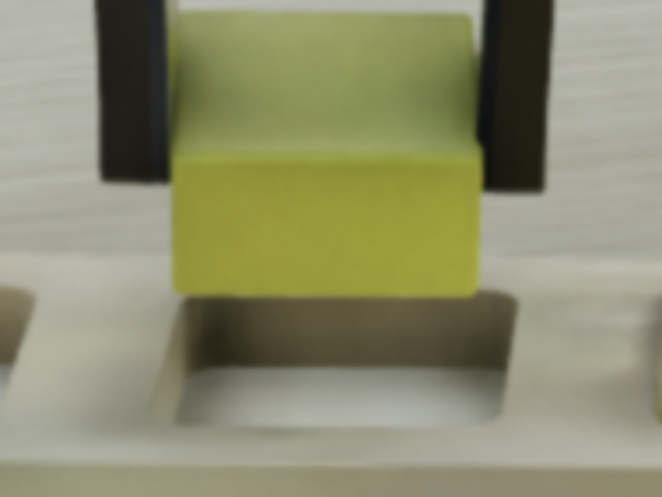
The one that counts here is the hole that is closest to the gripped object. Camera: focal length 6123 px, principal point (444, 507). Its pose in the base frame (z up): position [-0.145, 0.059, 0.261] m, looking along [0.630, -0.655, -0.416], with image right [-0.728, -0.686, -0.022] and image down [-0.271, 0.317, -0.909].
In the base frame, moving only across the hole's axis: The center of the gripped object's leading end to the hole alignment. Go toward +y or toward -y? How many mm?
+y, 1.0 mm
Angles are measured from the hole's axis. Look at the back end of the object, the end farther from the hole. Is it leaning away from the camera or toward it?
Toward it
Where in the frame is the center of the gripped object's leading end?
(323, 222)
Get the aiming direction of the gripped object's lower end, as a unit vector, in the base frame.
[0.14, -0.08, -0.99]
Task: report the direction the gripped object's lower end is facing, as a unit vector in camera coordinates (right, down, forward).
[-0.03, 0.83, 0.55]
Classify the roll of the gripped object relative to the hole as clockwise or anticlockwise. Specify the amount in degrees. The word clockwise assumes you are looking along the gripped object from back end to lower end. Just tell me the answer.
anticlockwise, 6°
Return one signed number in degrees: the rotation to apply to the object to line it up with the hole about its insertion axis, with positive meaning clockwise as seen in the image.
6
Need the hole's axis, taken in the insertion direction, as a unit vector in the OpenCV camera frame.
[0.02, 0.91, 0.42]
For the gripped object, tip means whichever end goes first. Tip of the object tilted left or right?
Left
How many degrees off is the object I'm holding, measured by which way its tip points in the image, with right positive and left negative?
-3°
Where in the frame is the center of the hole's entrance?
(337, 355)
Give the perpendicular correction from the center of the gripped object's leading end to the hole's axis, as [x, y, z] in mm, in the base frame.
[-2.5, 1.0, 0.0]
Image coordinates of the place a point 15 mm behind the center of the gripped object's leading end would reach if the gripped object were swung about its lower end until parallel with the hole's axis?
(318, 84)
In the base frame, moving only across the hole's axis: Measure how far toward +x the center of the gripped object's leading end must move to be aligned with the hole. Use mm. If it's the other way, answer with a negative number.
-2.5
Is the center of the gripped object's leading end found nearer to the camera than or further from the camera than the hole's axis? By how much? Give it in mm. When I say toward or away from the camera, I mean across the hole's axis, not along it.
further, 2.5 mm
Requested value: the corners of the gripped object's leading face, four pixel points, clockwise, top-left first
(173, 146), (468, 149), (478, 302), (171, 299)
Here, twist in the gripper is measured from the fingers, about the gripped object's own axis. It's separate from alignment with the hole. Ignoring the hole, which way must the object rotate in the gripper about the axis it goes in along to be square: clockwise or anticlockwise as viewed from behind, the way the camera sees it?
clockwise
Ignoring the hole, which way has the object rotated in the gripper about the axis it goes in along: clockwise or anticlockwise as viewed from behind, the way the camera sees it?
anticlockwise
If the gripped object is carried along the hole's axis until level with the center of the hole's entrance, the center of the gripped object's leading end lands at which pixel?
(327, 346)
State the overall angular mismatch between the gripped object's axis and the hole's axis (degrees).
9°
